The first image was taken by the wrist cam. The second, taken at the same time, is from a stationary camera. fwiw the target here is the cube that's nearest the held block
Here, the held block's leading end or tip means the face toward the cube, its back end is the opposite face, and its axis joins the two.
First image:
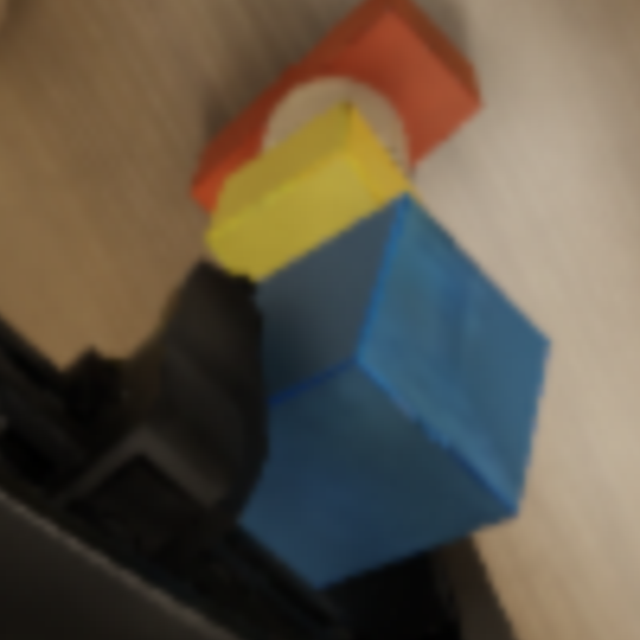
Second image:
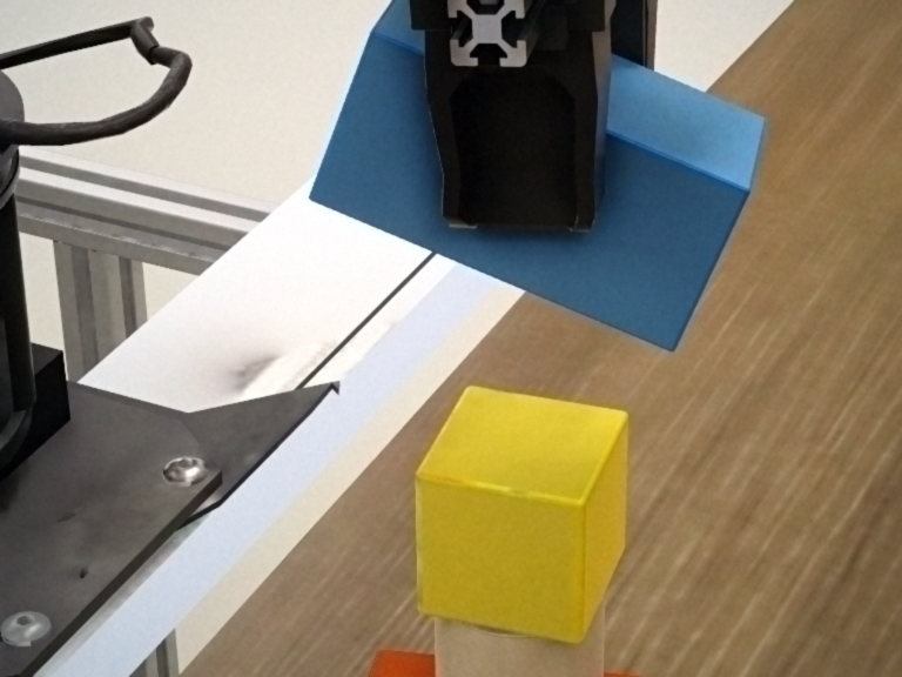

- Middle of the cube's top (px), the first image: [320, 260]
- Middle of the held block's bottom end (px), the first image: [316, 355]
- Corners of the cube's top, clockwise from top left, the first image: [199, 240], [342, 144], [442, 280], [300, 367]
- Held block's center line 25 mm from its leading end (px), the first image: [267, 488]
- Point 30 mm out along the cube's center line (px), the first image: [311, 341]
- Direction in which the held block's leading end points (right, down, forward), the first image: [0.33, -0.60, 0.73]
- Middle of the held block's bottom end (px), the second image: [507, 238]
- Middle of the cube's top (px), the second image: [524, 441]
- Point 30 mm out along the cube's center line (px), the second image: [524, 286]
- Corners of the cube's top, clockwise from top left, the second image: [465, 382], [632, 409], [587, 505], [411, 475]
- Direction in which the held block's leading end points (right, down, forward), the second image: [-0.34, 0.81, 0.48]
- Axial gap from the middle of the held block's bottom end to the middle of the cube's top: 39.2 mm
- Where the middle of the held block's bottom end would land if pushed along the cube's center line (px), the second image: [507, 443]
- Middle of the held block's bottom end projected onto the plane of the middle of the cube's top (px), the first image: [328, 247]

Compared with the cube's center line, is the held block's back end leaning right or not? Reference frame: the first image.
No

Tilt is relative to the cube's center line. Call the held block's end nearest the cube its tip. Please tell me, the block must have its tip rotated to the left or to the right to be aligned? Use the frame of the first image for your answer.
To the left.

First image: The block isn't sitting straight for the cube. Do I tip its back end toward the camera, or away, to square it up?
Toward

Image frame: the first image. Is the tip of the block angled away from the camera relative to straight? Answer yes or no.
no

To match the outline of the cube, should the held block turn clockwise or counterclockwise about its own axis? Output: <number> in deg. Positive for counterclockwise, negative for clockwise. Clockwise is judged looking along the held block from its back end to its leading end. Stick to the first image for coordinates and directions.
-5.5

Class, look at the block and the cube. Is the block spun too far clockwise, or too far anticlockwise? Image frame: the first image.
anticlockwise

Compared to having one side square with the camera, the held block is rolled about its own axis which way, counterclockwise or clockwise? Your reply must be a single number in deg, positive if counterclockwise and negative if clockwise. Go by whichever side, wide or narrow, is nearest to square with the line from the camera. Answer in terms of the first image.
-32.4

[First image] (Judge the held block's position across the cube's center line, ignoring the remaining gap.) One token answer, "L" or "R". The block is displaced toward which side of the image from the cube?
R

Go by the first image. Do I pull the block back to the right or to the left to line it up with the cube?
left

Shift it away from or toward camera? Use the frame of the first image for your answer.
Away

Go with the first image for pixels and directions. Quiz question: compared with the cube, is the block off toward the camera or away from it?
Toward it
